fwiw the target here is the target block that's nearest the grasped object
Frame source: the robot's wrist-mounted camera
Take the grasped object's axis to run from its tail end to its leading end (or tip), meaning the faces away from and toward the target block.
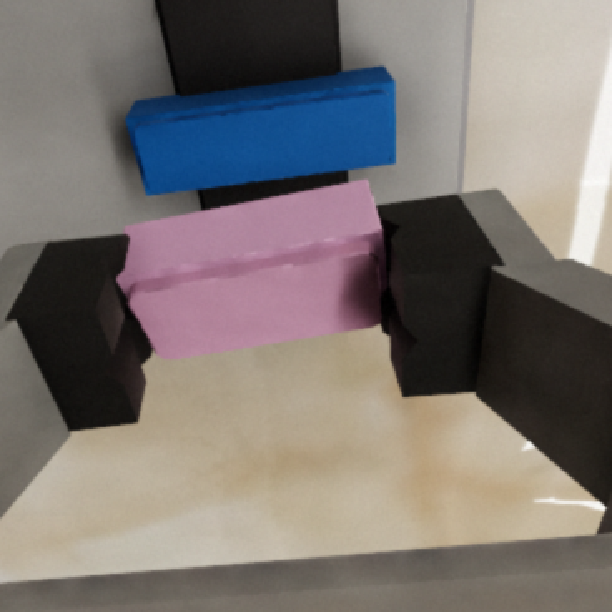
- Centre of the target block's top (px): (263, 146)
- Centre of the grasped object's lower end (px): (255, 247)
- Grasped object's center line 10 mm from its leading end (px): (258, 302)
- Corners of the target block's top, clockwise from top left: (129, 126), (391, 90), (392, 164), (148, 196)
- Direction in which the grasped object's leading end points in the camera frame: [-0.04, -0.67, 0.74]
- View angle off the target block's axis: 23°
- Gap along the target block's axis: 30.2 mm
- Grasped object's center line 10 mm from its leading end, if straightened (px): (256, 292)
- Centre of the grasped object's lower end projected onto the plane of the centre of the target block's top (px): (255, 156)
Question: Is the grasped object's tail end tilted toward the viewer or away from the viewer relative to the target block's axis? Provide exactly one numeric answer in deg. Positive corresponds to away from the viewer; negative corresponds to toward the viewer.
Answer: 10
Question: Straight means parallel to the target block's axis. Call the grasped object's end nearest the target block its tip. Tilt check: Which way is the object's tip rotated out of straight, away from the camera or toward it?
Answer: The tip is rotated 10° toward the camera.
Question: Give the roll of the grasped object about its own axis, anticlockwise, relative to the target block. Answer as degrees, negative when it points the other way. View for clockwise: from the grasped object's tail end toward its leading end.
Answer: 4
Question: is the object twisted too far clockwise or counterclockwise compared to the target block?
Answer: counterclockwise
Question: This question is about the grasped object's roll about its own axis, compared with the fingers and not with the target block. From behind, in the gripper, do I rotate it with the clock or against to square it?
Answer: with
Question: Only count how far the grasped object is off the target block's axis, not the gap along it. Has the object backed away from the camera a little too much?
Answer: Yes
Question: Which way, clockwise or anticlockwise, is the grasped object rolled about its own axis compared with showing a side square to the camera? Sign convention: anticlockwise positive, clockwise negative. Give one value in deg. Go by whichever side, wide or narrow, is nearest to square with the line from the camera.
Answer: 10
